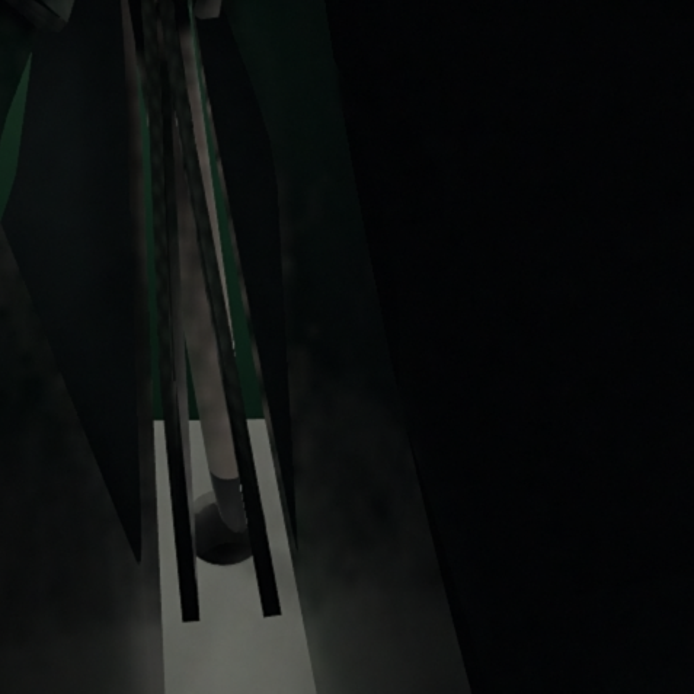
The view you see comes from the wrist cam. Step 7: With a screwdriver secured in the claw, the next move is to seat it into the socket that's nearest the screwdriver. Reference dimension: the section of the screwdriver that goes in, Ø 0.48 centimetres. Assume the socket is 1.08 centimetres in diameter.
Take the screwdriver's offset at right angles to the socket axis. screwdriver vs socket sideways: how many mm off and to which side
1.8 mm, right
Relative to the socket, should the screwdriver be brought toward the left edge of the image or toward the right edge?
It should be brought toward the left edge.
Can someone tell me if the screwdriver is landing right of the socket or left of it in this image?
It's landing right of it.
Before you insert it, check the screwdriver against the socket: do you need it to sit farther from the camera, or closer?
Farther
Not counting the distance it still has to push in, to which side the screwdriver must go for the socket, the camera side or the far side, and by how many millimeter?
To the far side, 3.4 mm.
